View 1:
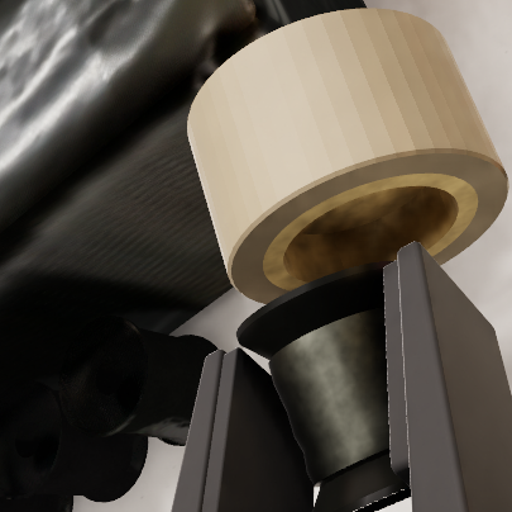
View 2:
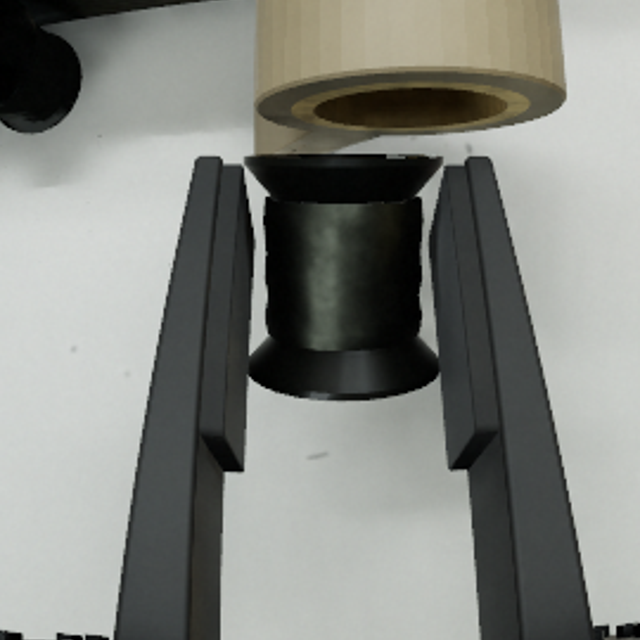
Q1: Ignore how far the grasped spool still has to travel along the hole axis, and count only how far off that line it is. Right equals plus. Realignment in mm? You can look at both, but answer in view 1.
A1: 11.6 mm

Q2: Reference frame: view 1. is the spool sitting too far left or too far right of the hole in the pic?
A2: too far left

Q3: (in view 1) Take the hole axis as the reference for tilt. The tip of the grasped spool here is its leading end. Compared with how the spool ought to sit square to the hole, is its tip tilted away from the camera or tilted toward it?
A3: Toward it

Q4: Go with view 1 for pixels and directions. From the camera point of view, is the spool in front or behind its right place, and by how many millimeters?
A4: Behind, 1.3 mm

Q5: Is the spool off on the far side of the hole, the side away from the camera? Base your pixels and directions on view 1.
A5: Yes

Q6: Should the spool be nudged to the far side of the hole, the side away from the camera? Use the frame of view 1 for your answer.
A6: No

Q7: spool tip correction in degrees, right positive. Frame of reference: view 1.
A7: 3

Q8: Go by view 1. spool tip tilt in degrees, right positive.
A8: -3
